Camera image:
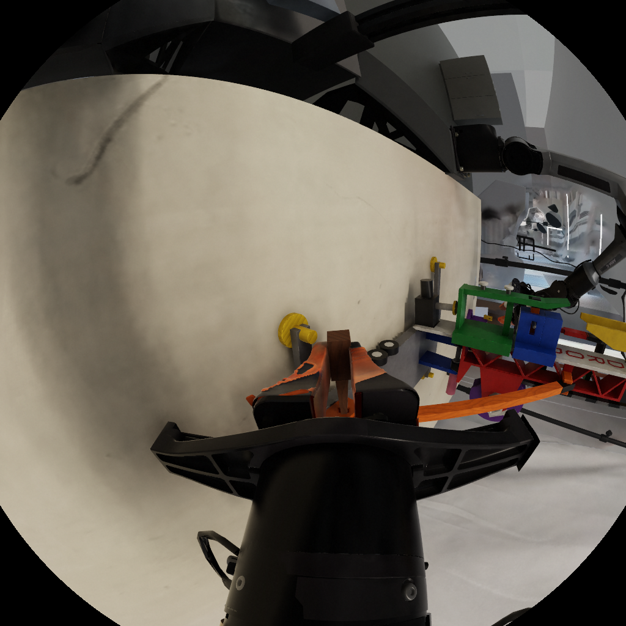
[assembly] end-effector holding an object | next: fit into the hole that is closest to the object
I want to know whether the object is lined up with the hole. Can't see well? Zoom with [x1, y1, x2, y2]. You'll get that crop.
[290, 360, 390, 460]
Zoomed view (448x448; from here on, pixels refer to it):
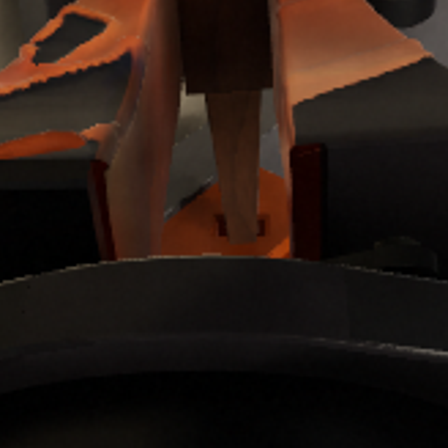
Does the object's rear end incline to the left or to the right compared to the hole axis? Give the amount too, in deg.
0°
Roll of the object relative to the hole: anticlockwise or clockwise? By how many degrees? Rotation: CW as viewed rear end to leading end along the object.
Can't tell exactly from this view: somewhere between 15° clockwise and 16° anticlockwise. I'd look again from closer, or from another side.
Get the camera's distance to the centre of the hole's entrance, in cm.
20.5 cm
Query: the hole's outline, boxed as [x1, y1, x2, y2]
[215, 215, 266, 235]
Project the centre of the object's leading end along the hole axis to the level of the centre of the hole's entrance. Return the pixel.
(242,241)
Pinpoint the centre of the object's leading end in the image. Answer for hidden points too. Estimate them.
(242,236)
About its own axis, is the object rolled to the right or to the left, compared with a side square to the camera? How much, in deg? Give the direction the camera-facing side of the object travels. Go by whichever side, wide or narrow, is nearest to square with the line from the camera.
Hard to tell from this view: somewhere between 7° left and 23° right. I'd look again from closer, or from another side.
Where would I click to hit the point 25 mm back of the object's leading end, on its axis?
(235,136)
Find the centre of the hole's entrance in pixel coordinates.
(241,225)
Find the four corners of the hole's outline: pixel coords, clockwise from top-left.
(216,217), (266,215), (266,233), (215,235)
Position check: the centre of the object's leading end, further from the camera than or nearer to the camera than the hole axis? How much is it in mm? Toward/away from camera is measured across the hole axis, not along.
Nearer, 4.1 mm
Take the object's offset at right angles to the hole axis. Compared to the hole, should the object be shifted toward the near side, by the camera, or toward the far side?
Toward the far side, 4.1 mm.
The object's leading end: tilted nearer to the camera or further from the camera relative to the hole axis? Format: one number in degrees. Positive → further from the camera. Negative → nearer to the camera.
7
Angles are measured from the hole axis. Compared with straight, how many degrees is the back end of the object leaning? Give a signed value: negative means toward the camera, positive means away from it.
-7°
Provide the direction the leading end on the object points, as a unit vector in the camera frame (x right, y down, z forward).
[0.12, 0.88, 0.45]
